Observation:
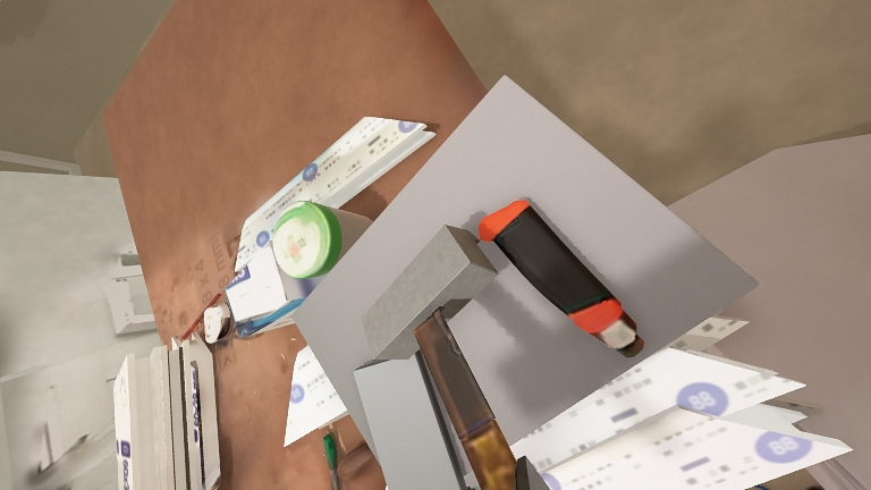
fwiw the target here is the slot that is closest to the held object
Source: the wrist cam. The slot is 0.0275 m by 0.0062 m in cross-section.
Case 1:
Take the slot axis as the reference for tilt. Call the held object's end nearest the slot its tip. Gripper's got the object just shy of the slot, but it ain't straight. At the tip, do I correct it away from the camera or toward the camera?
Away
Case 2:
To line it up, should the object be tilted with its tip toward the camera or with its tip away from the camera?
Tilt it 6° with its tip away from the camera.
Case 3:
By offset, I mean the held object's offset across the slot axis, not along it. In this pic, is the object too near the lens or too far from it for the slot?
Too near
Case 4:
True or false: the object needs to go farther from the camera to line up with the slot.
True
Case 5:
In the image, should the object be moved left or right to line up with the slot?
Right
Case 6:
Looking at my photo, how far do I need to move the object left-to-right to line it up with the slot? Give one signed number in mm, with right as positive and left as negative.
+2.3 mm
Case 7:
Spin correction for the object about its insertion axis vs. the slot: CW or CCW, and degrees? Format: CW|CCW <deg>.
CCW 6
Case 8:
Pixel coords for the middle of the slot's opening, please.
(429, 319)
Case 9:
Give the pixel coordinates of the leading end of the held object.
(426, 320)
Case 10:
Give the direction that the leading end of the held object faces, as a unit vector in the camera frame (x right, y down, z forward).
[-0.42, -0.71, 0.57]
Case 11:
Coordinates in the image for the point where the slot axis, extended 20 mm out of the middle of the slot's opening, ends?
(441, 345)
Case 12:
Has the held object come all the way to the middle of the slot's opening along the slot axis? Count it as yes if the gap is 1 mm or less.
no
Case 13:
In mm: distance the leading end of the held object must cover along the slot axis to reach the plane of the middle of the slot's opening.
6.9 mm
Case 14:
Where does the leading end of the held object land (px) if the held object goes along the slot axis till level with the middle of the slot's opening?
(421, 311)
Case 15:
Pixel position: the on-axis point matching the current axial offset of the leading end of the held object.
(433, 328)
